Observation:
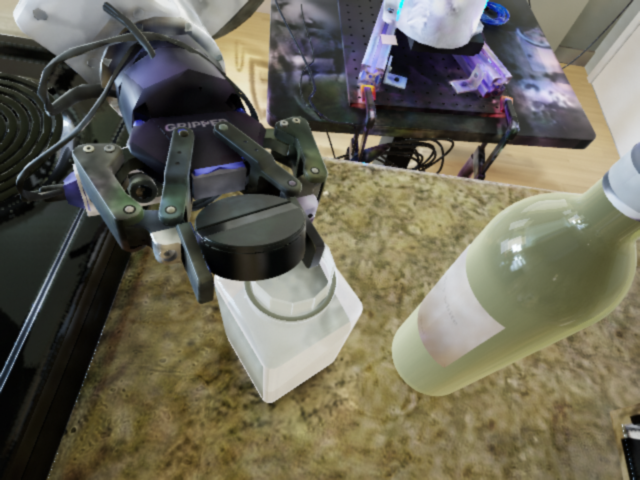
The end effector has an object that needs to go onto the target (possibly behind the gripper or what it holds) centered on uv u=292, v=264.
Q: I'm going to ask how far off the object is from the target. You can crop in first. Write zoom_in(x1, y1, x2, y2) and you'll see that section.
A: zoom_in(130, 140, 380, 390)
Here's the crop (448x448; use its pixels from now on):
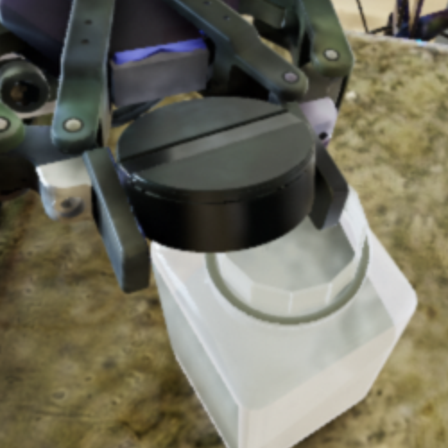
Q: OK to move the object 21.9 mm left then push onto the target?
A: No. That move goes the wrong way. Tilt the object's tail end 4 degrees right and 27 degrees towards the camera, pivoting on its lower end. Shift the object 21.9 mm right. Then slide it straight on.
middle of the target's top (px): [291, 223]
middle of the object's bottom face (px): [220, 196]
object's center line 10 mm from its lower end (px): [218, 167]
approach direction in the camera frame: [-0.12, 0.51, 0.85]
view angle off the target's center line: 27 degrees
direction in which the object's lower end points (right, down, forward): [-0.03, 0.85, 0.53]
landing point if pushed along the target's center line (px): [221, 221]
